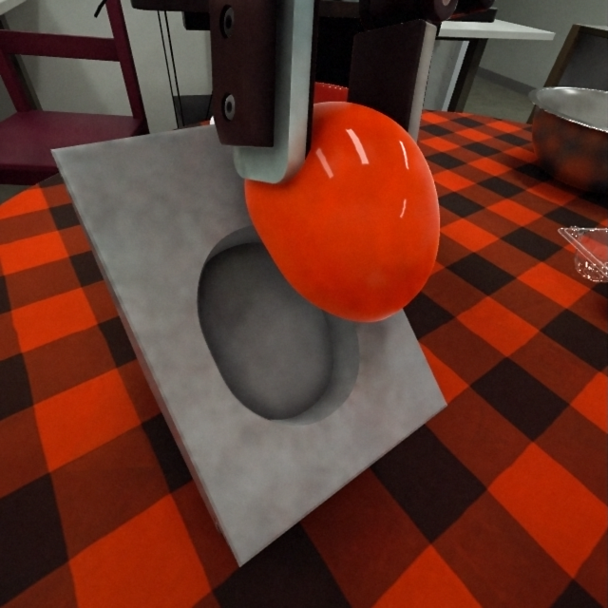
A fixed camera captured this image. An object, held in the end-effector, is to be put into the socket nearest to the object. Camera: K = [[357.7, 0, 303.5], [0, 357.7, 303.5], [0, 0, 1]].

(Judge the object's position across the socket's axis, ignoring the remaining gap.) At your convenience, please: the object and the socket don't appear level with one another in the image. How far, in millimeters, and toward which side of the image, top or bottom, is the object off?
Toward the top, 25.8 mm

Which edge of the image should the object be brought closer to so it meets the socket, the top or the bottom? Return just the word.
bottom

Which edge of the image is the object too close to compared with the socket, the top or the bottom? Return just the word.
top

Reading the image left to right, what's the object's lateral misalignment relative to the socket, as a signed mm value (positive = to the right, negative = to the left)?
+7.6 mm

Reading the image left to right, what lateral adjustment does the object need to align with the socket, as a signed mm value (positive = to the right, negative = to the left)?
-7.6 mm

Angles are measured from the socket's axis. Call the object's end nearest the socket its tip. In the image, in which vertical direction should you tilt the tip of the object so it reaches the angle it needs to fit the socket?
Up
